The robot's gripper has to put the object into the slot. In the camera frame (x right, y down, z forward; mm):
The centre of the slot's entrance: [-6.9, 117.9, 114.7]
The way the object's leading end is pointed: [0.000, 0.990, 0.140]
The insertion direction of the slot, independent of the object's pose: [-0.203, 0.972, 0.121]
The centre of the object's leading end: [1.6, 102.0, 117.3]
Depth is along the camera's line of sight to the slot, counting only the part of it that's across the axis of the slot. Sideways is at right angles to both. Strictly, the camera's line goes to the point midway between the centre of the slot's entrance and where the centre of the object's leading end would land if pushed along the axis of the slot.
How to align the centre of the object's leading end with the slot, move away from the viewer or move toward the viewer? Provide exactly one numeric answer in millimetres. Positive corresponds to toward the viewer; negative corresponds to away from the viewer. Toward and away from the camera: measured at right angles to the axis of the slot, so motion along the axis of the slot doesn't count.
5.5

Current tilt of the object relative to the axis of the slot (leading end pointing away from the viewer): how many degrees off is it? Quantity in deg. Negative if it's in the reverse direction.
4

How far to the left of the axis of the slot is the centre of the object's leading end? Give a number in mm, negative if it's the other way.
-4.1

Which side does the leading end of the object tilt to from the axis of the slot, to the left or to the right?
Right
